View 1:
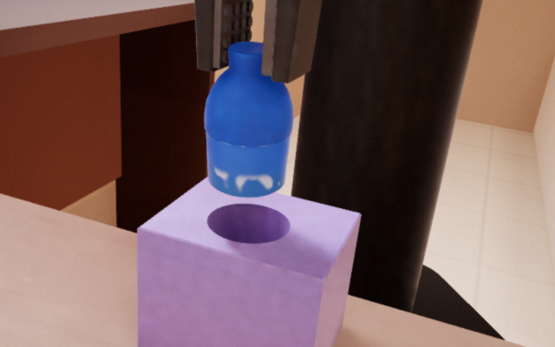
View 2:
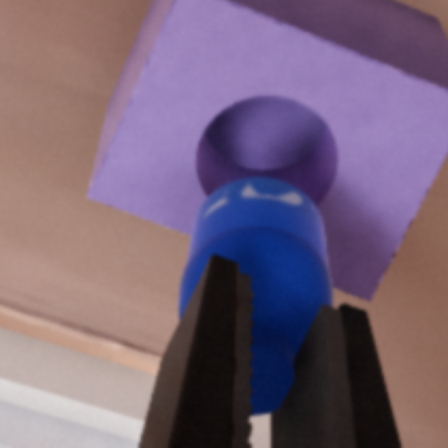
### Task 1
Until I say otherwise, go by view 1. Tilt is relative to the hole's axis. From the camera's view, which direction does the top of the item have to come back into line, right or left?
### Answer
Right
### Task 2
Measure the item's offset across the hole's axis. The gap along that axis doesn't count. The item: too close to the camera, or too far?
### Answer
Too close
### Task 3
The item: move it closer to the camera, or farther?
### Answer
Farther
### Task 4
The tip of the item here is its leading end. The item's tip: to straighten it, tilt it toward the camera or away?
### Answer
Toward, by 5°.
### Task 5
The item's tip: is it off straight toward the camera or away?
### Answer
Away, by 5°.
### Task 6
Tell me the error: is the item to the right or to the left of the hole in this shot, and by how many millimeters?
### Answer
To the left, 1.8 millimeters
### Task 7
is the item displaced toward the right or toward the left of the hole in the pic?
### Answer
toward the left
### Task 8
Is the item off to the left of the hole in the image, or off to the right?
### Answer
It's off to the left.
